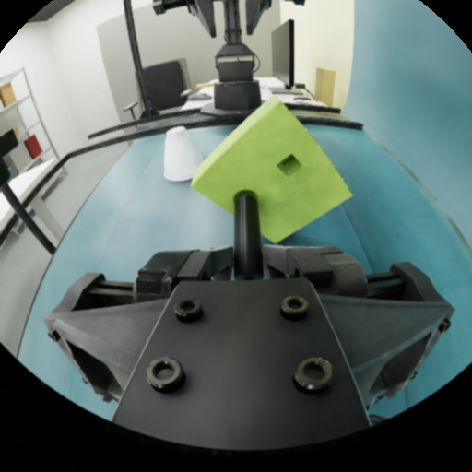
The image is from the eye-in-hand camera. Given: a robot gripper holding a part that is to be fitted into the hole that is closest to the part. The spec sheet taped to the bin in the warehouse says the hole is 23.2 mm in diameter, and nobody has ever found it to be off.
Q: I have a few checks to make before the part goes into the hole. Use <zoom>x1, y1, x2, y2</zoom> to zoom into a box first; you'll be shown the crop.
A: <zoom>150, 140, 290, 280</zoom>
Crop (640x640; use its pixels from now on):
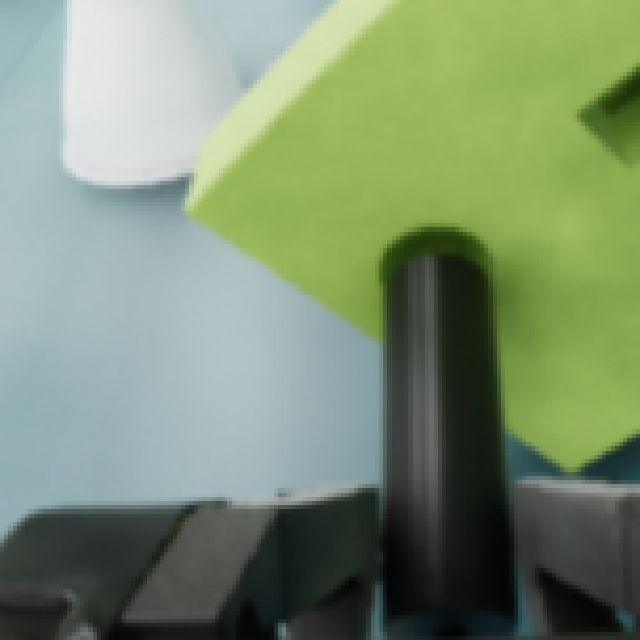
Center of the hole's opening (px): (436, 272)
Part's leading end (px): (437, 289)
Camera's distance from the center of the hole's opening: 18.9 cm
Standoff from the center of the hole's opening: 3 mm
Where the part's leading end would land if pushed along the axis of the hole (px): (437, 281)

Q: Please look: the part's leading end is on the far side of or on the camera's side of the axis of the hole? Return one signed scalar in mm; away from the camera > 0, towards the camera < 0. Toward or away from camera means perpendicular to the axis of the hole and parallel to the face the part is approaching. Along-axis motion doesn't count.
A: 2

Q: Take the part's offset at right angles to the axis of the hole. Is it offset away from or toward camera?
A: Away

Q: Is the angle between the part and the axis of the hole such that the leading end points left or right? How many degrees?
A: Right, 0.7°

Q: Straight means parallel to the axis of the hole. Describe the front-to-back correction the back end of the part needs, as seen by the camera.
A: Leaning toward the camera

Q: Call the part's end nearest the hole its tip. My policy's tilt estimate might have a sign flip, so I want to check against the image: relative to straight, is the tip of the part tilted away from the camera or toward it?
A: The tip is tilted toward the camera.
